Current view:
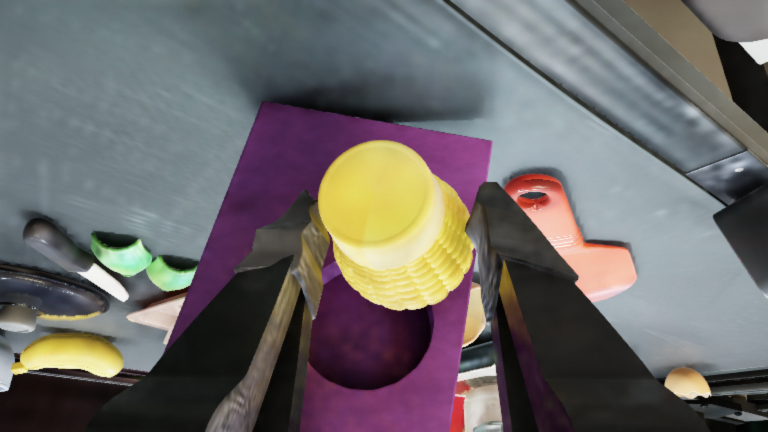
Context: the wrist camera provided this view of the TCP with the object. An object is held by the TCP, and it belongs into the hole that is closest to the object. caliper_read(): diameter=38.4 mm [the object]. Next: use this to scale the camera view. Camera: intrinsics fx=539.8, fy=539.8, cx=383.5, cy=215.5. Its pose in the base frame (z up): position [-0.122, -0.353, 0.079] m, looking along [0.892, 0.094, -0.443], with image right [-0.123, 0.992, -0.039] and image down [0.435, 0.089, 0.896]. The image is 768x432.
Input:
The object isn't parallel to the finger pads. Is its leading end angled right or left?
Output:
right
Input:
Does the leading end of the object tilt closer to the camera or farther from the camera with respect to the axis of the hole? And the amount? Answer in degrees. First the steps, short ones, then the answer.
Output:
Leading end at x=407, y=244
30 mm back along its center line: x=383, y=206
If it were straight, that would be at x=412, y=194
The difference has a component of 11.0 px closer to the camera
At about 3.76 px/mm, that's 11.0 / 3.76 = 2.9 mm
Its rear end leans asin(2.9 / 30) = 6° that way, so its leading end points farther from the camera
So: 6° farther
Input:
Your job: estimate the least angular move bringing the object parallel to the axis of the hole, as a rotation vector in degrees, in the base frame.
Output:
[1, -6, -13]
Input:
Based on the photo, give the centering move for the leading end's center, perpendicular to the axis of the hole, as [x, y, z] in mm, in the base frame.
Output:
[1.5, -11.7, 17.2]
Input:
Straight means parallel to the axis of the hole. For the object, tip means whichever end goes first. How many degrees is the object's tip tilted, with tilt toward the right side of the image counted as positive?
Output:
13°
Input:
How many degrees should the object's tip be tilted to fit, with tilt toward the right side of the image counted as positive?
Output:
-13°
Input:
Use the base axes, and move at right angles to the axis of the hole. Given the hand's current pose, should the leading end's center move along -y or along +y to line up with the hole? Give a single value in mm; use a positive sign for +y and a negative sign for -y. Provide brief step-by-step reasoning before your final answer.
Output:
Move right ≈ -12.3 mm, along [-0.12, 0.99, -0.03]
Move farther from the camera ≈ -16.8 mm, along [0.00, -0.03, -1.00]
y: -12.3 × 0.99 + -16.8 × -0.03 = -11.7 mm
So: -11.7
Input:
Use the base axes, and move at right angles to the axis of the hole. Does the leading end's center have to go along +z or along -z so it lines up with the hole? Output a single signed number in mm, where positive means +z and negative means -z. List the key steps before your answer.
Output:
Move right ≈ -12.3 mm, along [-0.12, 0.99, -0.03]
Move farther from the camera ≈ -16.8 mm, along [0.00, -0.03, -1.00]
z: -12.3 × -0.03 + -16.8 × -1.0 = 17.2 mm
So: 17.2
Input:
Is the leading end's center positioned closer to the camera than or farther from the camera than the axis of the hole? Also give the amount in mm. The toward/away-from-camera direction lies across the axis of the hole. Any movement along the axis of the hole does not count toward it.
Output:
16.8 mm farther
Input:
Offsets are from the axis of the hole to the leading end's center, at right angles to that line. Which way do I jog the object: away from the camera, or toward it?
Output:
toward
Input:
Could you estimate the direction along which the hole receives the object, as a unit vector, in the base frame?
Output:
[0.99, 0.12, 0.00]
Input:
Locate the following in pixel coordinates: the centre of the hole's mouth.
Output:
x=365, y=318
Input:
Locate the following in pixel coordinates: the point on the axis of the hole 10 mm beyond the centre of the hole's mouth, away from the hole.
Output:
x=363, y=308
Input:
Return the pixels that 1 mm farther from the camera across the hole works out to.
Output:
3.3
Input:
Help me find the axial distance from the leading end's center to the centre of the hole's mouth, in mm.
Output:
16.9
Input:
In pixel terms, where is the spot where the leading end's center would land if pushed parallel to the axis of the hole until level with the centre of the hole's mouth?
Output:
x=405, y=266
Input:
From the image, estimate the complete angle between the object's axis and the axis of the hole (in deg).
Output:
14
